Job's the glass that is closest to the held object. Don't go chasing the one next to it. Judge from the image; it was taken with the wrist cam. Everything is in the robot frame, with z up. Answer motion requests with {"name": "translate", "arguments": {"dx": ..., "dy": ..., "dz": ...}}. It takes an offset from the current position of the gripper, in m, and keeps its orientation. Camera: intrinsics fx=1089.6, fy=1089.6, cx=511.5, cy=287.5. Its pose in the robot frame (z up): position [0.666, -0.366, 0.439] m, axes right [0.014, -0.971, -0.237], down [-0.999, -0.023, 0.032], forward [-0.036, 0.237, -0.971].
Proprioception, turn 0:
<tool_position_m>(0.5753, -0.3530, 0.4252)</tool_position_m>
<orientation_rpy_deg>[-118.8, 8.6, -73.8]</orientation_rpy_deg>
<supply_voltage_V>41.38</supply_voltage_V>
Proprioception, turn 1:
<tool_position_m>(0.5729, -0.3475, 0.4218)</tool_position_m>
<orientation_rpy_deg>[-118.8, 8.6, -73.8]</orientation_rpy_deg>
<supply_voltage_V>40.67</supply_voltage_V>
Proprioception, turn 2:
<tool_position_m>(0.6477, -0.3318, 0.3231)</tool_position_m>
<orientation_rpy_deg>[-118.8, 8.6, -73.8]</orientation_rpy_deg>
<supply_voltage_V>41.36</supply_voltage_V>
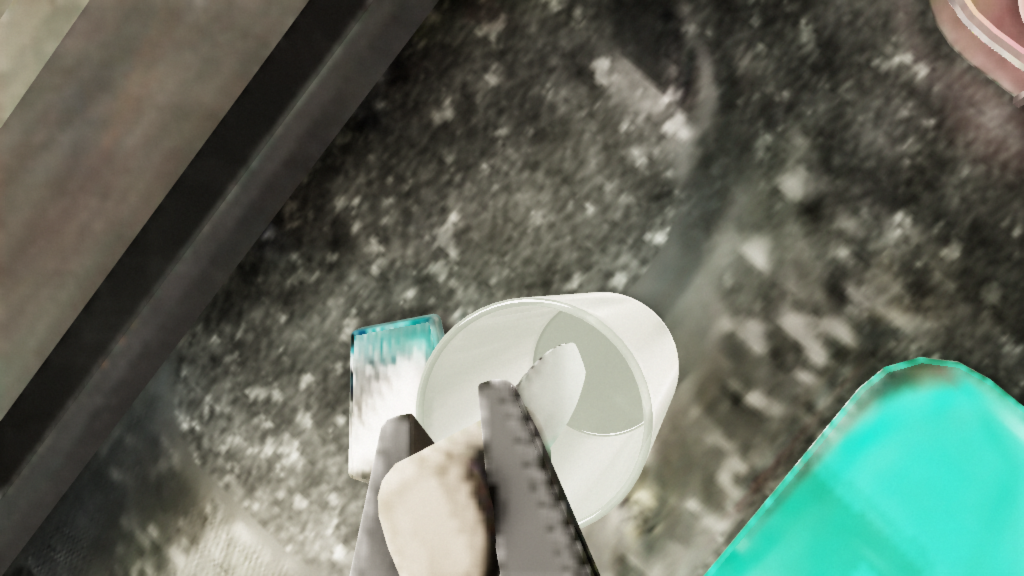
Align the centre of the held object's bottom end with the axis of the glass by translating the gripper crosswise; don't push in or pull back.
{"name": "translate", "arguments": {"dx": -0.0171, "dy": 0.0136, "dz": 0.0000}}
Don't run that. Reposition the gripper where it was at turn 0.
{"name": "translate", "arguments": {"dx": -0.0724, "dy": -0.0212, "dz": 0.1021}}
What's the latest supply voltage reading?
41.36 V
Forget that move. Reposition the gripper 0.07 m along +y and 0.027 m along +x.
{"name": "translate", "arguments": {"dx": 0.0270, "dy": 0.0700, "dz": 0.0000}}
